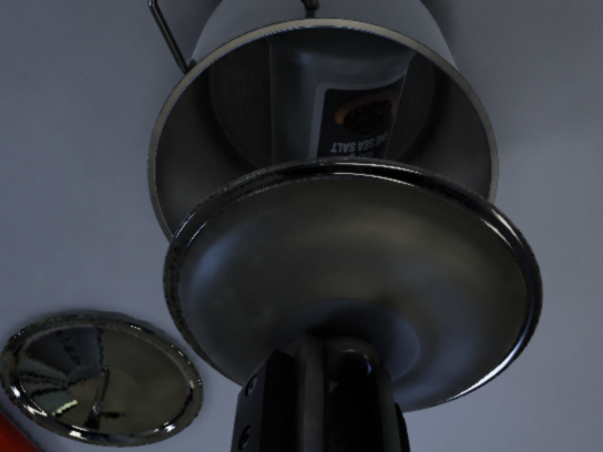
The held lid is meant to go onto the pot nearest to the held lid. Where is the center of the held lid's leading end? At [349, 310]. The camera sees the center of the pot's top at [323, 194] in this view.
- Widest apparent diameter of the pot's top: 350 px
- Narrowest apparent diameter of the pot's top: 300 px
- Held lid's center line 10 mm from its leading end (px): [347, 341]
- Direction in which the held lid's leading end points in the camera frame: [0.07, -0.70, 0.71]
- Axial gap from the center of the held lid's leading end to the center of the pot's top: 27 mm
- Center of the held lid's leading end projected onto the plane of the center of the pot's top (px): [345, 247]
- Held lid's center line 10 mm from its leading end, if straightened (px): [350, 338]
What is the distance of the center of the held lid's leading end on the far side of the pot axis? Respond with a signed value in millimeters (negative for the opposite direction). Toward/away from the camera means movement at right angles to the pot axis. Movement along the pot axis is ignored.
+18
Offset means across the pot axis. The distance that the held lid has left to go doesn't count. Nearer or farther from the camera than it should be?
farther
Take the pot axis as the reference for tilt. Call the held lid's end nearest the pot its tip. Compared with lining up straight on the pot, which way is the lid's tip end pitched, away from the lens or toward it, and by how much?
Toward the lens, 6°
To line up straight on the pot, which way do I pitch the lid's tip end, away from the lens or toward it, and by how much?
Away from the lens, 6°
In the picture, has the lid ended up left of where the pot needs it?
No
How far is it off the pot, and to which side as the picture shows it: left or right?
6 mm to the right
